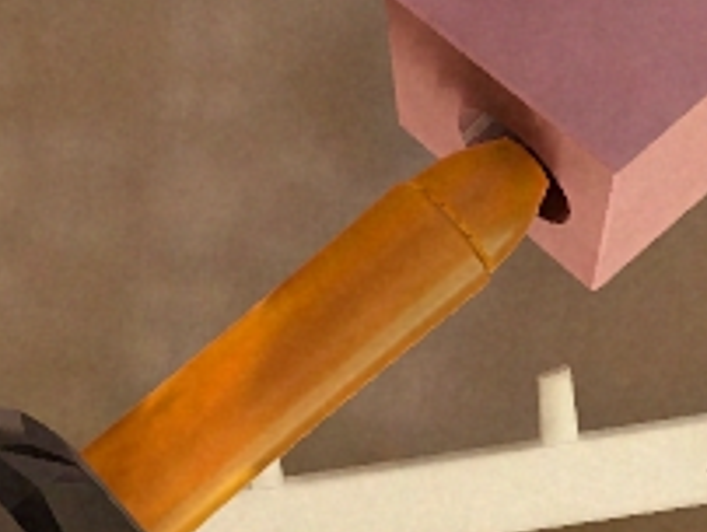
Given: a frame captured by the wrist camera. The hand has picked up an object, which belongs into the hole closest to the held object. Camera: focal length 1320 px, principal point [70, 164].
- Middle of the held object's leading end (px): [526, 161]
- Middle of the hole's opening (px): [512, 166]
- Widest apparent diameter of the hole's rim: 153 px
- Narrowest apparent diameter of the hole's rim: 50 px
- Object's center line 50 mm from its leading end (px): [161, 470]
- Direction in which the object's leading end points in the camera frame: [0.76, -0.64, 0.01]
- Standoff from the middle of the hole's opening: 1.4 mm
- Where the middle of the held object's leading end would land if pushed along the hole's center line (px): [535, 152]
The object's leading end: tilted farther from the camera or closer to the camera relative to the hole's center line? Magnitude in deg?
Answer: Closer, 5°
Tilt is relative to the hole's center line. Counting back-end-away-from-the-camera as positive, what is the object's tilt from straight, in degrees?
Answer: 5 degrees
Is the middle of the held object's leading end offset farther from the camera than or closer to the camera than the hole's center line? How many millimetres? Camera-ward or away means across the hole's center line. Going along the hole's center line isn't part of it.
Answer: Closer, 8.3 mm
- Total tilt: 5°
